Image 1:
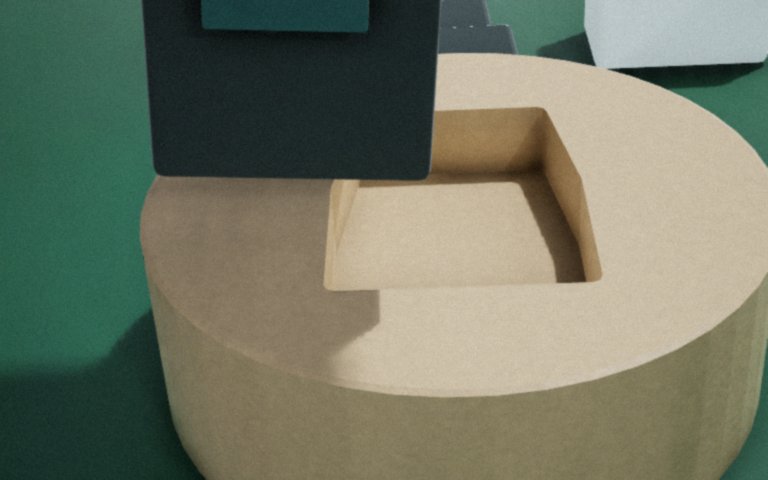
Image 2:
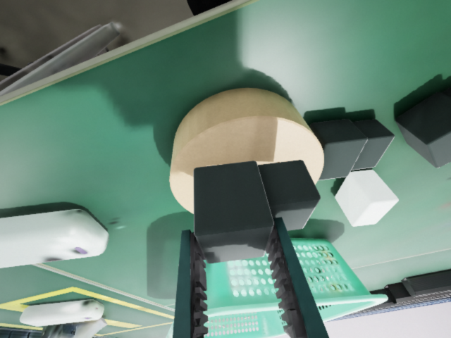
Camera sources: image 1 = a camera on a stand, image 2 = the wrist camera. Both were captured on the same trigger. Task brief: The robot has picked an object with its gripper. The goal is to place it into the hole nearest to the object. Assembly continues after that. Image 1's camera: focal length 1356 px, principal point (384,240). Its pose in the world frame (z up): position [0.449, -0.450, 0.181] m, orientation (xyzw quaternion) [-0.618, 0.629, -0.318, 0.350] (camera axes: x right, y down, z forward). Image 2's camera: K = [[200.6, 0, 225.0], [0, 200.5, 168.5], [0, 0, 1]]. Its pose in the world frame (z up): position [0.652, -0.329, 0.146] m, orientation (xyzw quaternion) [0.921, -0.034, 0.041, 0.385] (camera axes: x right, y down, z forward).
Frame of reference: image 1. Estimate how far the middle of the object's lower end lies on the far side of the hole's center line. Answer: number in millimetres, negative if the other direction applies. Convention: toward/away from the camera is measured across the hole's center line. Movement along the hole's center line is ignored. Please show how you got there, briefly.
Image 1: leading end at (297,95), hole at (456,189)
Image 2: leading end at (248,184), hole at (247,183)
Let g be the gap along the axis, d the offset away from image 1's camera, and s the offset to the right in image 1
s ≈ -29.2 mm
In image 1 it looks 17.9 mm out along the axis: 0.85 g + 0.52 d + 0.03 s = 17.9
In image 2 it looks 0.3 mm across the axis (right is positive): 0.99 d - 0.16 s = 0.3
Solving: g = 24.8 mm, d = -4.4 mm
Answer: -4.4
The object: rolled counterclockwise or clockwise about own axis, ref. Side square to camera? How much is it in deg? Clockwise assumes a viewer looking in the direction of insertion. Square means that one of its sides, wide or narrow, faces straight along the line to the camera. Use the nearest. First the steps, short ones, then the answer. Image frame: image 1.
Across its leading end, its midline runs from (171,93) to (422,97)
Square to the camera, that would run from (171,94) to (421,96)
So it's rolled about 2° clockwise
Answer: 2 degrees clockwise
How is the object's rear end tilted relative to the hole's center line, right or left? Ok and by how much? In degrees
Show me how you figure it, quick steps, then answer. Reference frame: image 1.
Leading end at (297,95)
10 mm back along its center line: (297,45)
If it were straight, that would be at (292,46)
The difference has a component of 4.6 px right
At about 5.56 px/mm, that's 4.6 / 5.56 = 0.8 mm
Its rear end leans asin(0.8 / 10) = 5° that way, so its leading end points left
Answer: 5 degrees right
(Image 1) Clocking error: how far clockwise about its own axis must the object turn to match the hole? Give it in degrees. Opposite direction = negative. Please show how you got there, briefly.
Across its leading end, its midline runs from (171,93) to (422,97)
Matched to the hole, that would run from (172,91) to (422,99)
So it's rolled about 2° counterclockwise
Answer: +2
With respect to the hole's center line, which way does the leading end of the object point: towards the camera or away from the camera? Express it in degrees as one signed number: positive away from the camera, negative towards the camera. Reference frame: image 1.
0
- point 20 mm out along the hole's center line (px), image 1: (454,99)
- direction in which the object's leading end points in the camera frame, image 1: [-0.03, 0.83, 0.55]
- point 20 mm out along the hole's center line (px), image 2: (252,203)
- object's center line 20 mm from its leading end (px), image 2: (254,212)
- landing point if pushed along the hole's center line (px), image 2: (241,158)
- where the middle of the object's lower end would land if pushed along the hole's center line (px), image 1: (307,209)
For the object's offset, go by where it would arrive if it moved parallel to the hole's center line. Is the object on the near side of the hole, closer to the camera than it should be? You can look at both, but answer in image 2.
Yes
